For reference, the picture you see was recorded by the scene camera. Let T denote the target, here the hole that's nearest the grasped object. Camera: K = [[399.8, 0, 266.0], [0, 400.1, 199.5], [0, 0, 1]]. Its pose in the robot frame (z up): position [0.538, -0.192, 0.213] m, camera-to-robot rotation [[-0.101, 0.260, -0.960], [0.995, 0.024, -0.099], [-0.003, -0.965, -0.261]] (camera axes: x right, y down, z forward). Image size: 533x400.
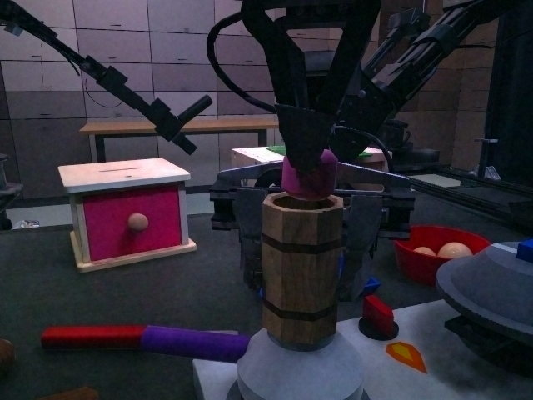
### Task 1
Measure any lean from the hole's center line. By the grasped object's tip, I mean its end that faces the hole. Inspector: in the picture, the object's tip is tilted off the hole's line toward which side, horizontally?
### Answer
Left
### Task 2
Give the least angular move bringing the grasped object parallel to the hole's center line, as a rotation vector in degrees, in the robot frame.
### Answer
[4, 0, 0]
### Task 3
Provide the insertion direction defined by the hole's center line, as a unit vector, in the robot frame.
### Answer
[0.00, 0.00, -1.00]
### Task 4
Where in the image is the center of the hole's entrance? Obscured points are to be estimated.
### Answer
(304, 200)
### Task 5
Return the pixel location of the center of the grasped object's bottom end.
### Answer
(307, 196)
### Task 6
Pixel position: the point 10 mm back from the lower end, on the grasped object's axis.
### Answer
(309, 177)
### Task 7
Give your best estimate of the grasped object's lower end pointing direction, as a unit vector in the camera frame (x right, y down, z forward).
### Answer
[-0.06, 0.96, 0.27]
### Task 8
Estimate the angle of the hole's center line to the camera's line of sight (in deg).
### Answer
75°
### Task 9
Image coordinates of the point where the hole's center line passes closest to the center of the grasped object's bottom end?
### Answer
(304, 195)
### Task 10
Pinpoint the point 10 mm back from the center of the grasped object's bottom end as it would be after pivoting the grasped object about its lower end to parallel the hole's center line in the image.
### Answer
(308, 177)
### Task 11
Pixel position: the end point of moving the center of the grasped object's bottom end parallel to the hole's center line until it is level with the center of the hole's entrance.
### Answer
(307, 201)
